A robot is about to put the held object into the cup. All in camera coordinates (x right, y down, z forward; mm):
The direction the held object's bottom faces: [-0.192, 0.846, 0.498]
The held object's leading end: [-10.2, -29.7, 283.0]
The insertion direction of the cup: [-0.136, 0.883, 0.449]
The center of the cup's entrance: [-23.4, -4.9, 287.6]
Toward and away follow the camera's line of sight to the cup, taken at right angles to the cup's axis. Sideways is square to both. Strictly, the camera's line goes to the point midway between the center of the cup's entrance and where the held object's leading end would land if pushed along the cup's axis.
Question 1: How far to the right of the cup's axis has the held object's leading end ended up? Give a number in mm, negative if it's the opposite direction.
10
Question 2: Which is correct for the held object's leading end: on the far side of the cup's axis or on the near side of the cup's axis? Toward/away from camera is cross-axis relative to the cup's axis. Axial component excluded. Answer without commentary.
far side
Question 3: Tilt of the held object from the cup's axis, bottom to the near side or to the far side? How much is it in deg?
far side, 3 degrees
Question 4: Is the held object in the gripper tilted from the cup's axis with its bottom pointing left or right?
left
